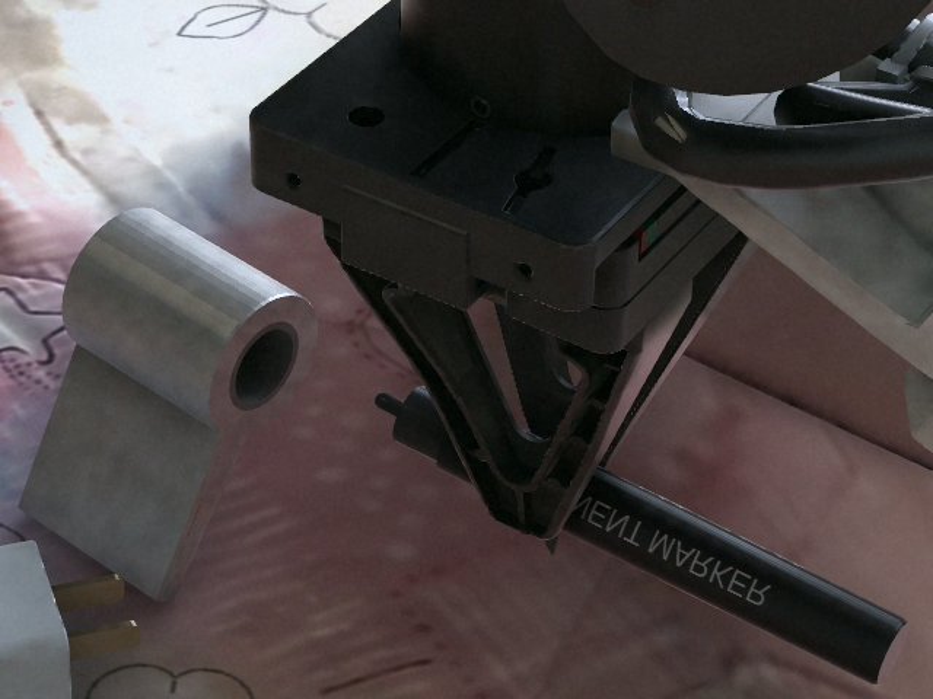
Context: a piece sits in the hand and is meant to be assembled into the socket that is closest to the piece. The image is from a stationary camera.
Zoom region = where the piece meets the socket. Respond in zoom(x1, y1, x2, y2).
zoom(160, 170, 510, 520)
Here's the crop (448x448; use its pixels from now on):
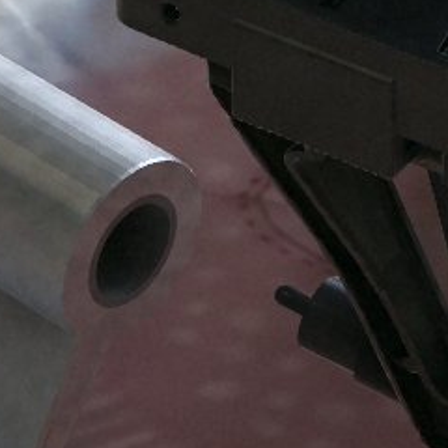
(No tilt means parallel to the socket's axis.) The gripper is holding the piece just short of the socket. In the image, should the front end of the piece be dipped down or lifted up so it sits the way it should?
up
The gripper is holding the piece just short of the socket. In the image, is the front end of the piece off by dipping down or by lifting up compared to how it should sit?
down
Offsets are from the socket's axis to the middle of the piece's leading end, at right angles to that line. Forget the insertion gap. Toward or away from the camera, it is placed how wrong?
Too far away from the camera
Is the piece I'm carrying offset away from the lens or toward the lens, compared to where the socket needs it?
It's offset away from the lens.
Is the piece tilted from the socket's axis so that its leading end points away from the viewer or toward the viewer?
Toward
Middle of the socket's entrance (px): [133, 251]
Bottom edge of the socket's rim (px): [105, 296]
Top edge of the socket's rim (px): [160, 205]
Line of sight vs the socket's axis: 58 degrees
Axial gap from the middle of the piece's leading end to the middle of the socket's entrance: 23.8 mm
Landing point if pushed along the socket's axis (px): [159, 220]
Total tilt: 10 degrees
